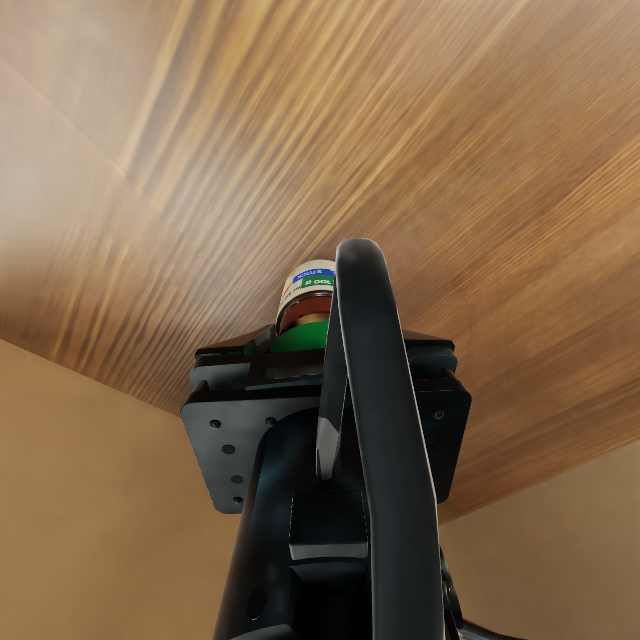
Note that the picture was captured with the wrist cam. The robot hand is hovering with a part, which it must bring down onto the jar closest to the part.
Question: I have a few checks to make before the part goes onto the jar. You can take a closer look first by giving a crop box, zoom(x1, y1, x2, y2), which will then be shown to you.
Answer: zoom(210, 260, 400, 450)
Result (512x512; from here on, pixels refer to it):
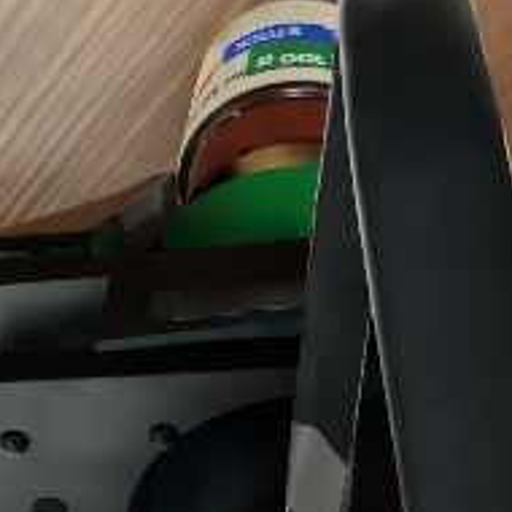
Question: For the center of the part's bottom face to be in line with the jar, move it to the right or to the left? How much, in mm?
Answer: 0.9 mm left
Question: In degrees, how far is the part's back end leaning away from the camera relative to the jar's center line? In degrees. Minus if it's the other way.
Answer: 13
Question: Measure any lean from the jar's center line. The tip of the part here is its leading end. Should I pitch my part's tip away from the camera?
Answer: Yes.
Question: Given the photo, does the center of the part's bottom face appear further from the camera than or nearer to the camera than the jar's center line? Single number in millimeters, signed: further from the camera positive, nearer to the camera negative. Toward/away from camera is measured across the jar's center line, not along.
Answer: -0.5
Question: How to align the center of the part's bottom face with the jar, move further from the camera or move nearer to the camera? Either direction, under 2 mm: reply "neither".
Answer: neither
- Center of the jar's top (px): x=301, y=238
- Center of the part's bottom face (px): x=305, y=262
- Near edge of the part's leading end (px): x=303, y=164
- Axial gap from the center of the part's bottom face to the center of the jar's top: 9.5 mm
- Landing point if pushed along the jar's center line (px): x=304, y=237
